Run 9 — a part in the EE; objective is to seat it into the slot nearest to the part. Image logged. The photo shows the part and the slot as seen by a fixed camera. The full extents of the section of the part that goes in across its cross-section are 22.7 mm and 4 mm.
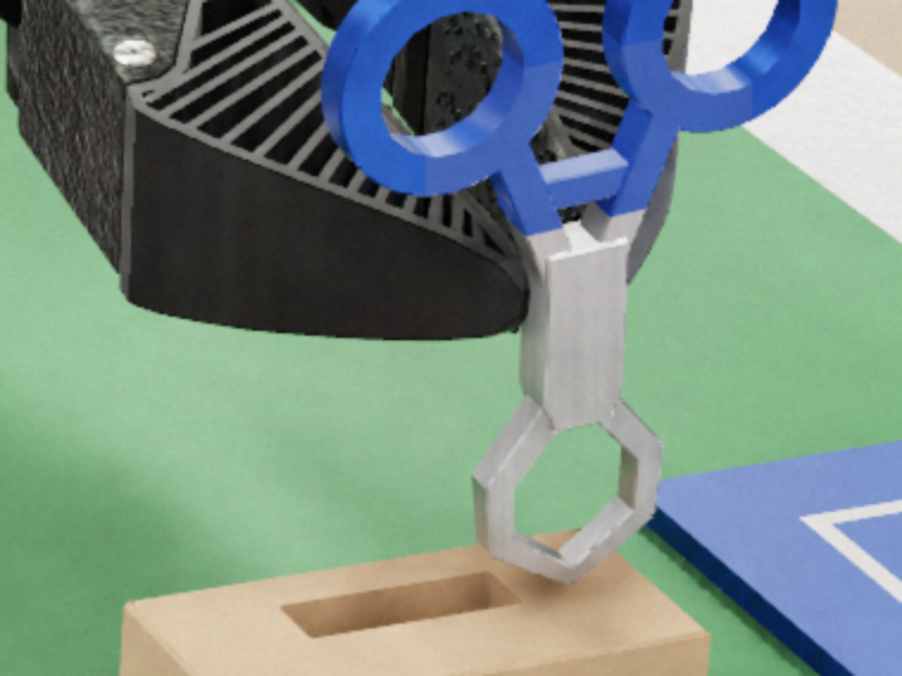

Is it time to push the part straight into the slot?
Not yet. Tilt the part's upper end 3° right and 6° to the far side, pivoting on its lower end. Move the part 18.3 mm left and 3.0 mm to the near side. Then slide it straight in.

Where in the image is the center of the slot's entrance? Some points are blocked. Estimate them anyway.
(401, 604)

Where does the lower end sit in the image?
(564, 577)

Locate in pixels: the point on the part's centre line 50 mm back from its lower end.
(577, 195)

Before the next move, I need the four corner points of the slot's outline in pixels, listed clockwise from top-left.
(277, 606), (489, 571), (524, 603), (310, 638)

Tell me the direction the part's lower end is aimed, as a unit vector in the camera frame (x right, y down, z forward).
[0.02, 0.84, 0.54]

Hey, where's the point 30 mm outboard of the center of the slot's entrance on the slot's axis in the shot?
(419, 367)

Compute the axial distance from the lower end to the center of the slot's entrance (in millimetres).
3.7 mm

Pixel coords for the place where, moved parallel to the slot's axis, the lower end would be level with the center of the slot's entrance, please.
(561, 606)

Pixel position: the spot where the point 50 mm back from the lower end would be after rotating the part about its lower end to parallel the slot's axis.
(601, 175)

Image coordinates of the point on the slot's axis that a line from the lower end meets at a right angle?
(403, 575)
